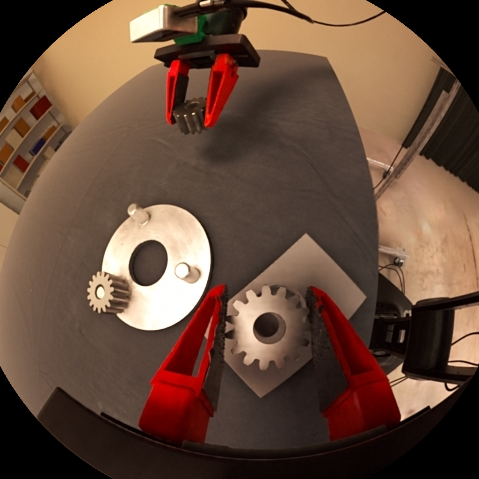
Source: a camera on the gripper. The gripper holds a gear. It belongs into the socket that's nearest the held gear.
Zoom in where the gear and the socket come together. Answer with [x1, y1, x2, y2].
[180, 240, 320, 380]
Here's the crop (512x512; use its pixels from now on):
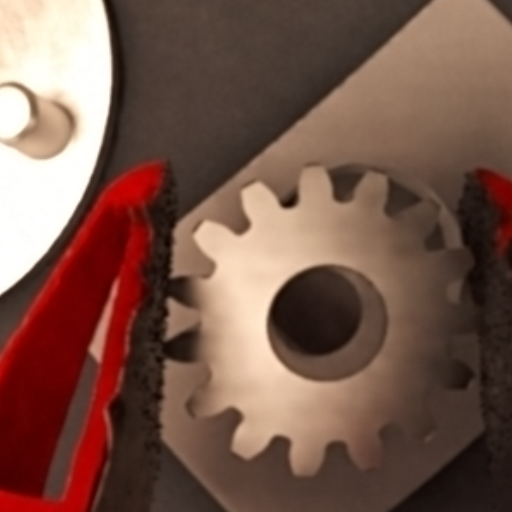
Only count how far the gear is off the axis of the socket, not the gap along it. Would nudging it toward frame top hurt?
No
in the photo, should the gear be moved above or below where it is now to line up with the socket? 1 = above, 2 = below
1
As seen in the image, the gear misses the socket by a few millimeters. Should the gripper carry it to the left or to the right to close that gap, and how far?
To the right, 11 mm
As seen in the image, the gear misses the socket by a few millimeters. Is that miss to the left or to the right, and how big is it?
To the left, 11 mm
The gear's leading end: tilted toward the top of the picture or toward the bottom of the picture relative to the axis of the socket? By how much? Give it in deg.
Down, 1°
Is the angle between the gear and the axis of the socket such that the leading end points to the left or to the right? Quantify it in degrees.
Left, 1°
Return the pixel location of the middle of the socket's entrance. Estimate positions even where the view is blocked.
(360, 267)
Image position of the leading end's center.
(316, 312)
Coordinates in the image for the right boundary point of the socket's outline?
(465, 260)
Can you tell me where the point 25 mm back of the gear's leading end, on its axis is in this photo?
(326, 323)
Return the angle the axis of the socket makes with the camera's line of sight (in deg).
6°
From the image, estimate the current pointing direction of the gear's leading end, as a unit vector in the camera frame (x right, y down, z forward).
[0.09, 0.39, 0.92]
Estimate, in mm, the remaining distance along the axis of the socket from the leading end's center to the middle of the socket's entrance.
Unclear when looking along the axis: about 22 to 38 mm. A look from the side would help.
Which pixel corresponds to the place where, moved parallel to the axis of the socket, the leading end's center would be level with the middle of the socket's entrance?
(310, 300)
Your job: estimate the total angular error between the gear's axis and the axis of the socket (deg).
1°
